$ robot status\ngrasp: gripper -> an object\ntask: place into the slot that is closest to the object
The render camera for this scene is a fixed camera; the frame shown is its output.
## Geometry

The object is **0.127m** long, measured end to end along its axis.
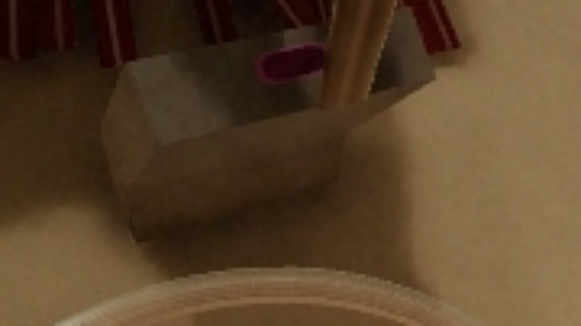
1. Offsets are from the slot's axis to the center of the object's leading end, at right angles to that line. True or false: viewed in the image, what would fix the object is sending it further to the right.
False

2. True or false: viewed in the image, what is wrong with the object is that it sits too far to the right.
True

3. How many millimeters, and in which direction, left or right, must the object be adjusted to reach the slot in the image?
5.1 mm, left

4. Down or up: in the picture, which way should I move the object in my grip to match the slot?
up

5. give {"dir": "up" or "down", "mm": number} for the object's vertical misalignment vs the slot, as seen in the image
{"dir": "down", "mm": 4.9}

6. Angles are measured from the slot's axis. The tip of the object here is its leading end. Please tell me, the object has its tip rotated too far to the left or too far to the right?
Too far to the right.

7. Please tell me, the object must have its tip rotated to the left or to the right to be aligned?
To the left.

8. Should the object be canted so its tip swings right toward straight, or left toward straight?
Left

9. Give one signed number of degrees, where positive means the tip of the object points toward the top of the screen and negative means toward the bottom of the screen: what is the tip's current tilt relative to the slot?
-6

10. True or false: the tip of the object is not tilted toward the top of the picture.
True
